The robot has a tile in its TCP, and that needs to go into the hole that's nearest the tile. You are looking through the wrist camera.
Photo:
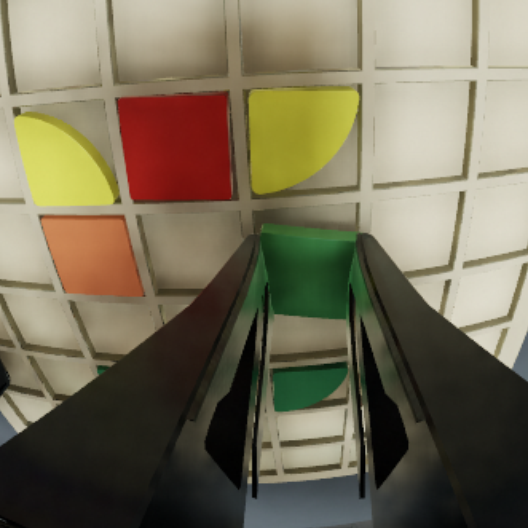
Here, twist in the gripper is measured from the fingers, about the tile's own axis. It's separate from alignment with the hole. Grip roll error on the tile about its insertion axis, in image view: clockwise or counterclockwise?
clockwise
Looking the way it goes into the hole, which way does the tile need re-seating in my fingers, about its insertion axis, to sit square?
Counterclockwise
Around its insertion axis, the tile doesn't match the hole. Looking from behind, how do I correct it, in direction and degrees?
Counter-clockwise by 8°
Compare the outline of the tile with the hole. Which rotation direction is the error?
Clockwise
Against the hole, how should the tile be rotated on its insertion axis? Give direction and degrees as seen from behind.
Anticlockwise 8°
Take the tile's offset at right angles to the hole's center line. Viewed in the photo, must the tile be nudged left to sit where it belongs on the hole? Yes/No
No
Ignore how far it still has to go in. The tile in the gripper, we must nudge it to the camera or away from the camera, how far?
To the camera, 3.2 mm.
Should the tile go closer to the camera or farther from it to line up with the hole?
Closer
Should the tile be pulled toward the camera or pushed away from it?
pulled
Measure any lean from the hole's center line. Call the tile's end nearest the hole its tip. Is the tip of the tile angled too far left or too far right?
Too far right
